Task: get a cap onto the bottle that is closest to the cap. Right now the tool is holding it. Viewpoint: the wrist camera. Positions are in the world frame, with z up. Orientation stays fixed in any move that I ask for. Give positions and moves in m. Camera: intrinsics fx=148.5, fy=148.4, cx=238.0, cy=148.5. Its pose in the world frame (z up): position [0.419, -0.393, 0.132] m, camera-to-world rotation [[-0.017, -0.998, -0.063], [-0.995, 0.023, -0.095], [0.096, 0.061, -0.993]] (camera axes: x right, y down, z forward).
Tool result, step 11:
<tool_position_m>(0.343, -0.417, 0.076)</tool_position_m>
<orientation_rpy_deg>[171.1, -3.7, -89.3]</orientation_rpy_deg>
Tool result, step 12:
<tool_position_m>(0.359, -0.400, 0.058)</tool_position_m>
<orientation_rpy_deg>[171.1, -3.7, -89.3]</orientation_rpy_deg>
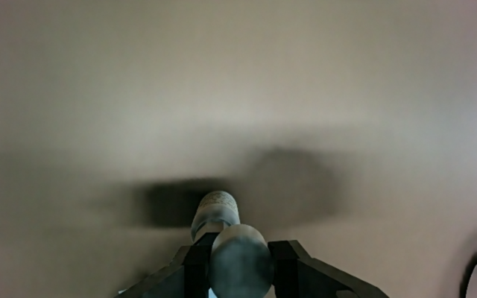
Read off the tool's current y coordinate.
-0.400 m
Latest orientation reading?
[171.1, -3.7, -89.3]
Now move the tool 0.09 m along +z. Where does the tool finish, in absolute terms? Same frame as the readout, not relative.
(0.359, -0.400, 0.148)
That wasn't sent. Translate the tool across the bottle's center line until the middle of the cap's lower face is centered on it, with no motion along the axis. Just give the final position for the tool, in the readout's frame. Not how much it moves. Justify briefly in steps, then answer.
Now at (0.359, -0.400, 0.058)
Move by (-0.001, 0.013, 0.000)
x: 0.359 - 0.001 = 0.358
y: -0.400 + 0.013 = -0.387
z: 0.058 + 0.000 = 0.058
Answer: (0.358, -0.387, 0.058)
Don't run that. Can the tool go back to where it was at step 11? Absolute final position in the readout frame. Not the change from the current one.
(0.343, -0.417, 0.076)
